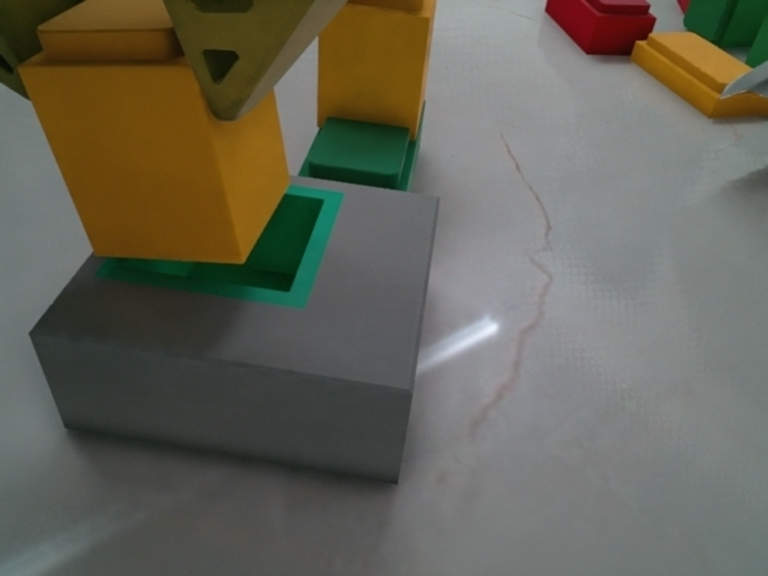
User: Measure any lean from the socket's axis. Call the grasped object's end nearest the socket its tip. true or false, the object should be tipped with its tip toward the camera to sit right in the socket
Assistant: false
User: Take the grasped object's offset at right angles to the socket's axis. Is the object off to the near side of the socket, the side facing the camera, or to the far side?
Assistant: near
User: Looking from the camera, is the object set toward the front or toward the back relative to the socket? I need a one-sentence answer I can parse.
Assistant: It is set toward the front.
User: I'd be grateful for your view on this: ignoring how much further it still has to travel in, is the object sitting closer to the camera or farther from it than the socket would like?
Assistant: closer
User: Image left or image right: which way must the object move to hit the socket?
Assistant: Image right
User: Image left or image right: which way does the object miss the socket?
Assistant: Image left
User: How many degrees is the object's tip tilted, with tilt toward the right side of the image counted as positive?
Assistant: 8°
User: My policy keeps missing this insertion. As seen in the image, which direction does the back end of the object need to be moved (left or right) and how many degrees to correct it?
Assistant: Right, 8 degrees
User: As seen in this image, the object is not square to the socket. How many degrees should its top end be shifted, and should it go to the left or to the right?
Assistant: 8 degrees, to the right
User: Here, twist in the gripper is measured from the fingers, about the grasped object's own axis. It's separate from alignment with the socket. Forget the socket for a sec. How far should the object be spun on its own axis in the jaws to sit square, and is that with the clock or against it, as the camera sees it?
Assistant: 5 degrees with the clock
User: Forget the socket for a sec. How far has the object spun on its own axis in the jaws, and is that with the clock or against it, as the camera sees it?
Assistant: 5 degrees against the clock
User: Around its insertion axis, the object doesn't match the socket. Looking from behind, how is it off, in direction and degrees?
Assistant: Clockwise by 2°
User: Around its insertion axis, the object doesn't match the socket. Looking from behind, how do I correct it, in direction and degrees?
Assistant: Counter-clockwise by 2°
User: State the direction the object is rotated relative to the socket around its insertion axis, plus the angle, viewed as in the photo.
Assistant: clockwise, 2°
